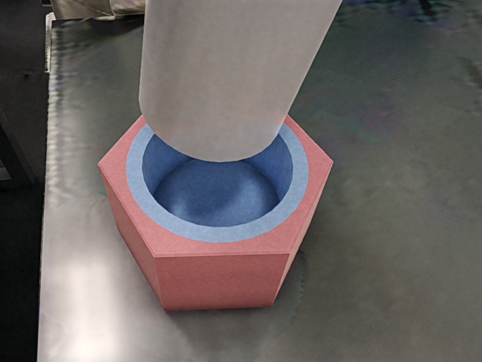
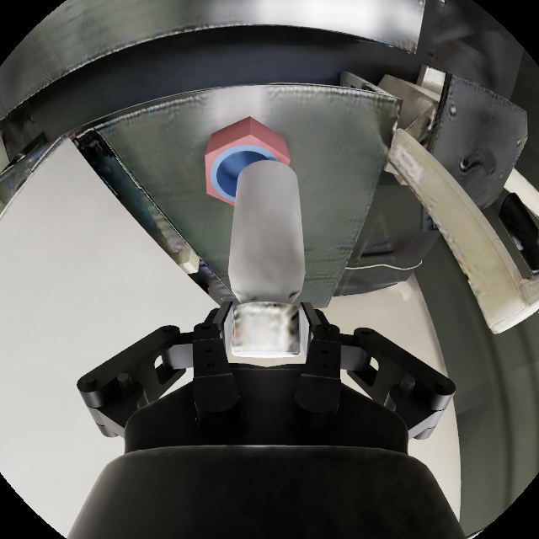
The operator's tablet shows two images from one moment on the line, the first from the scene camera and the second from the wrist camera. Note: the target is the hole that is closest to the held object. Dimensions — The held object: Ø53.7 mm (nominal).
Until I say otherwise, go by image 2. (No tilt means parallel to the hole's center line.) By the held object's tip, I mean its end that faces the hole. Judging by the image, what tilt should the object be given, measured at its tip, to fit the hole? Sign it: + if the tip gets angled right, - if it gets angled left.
-4°

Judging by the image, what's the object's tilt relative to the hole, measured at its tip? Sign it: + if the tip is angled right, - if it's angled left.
4°

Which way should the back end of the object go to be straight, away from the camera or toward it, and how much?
Toward the camera, 9 degrees.

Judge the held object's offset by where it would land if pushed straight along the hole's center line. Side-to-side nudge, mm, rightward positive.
-19 mm

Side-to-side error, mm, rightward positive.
19 mm

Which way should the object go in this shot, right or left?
It should go left.
